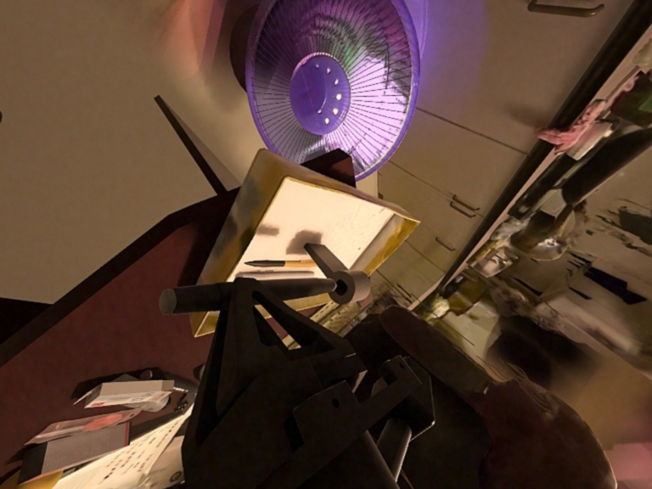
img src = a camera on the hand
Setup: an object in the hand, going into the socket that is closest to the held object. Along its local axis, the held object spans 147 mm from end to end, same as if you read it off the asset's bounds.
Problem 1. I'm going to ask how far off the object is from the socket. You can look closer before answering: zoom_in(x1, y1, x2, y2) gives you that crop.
zoom_in(270, 240, 370, 340)
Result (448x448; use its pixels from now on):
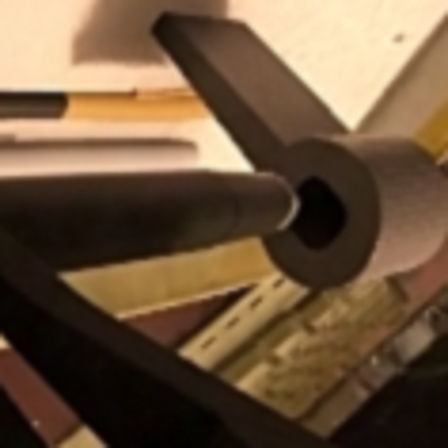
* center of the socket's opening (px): [315, 213]
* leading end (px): [277, 202]
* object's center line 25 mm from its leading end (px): [209, 209]
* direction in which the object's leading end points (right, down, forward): [0.59, 0.09, 0.80]
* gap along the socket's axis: 29.9 mm
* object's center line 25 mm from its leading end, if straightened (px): [209, 211]
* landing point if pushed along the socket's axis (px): [343, 193]
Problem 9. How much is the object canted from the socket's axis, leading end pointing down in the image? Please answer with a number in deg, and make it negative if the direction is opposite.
+1
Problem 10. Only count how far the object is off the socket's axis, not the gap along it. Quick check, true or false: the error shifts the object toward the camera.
True
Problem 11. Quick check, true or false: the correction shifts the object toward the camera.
False
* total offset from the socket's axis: 10.1 mm
